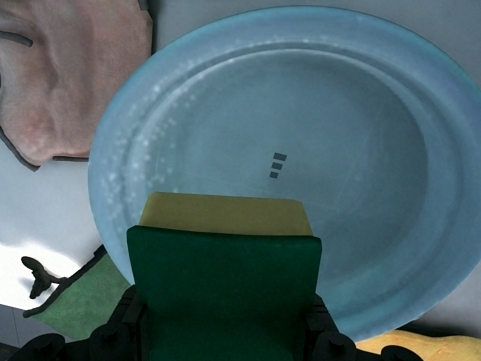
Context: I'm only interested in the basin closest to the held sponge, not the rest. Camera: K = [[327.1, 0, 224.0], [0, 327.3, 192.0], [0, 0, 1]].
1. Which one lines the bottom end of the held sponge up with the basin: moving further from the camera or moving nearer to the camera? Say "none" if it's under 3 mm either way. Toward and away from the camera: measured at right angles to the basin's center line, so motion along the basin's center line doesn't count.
Further

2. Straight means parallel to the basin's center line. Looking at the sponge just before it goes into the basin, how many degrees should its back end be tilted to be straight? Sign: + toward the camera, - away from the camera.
-5°

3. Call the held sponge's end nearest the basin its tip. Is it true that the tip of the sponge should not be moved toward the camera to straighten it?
No

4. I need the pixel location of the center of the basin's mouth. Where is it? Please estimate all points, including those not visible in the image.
[277, 215]

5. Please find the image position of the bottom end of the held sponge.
[224, 281]

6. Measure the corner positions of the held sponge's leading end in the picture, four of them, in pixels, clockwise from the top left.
[146, 190], [306, 195], [282, 351], [163, 345]

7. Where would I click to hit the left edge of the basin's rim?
[128, 203]

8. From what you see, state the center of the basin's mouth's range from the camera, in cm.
23.3 cm

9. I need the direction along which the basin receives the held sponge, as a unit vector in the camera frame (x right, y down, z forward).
[0.13, -0.53, 0.84]

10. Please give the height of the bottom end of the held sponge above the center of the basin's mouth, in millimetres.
80.6 mm

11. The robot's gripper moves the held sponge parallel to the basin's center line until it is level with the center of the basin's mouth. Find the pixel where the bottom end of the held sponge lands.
[239, 192]

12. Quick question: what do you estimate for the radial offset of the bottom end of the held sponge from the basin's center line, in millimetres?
31.9 mm
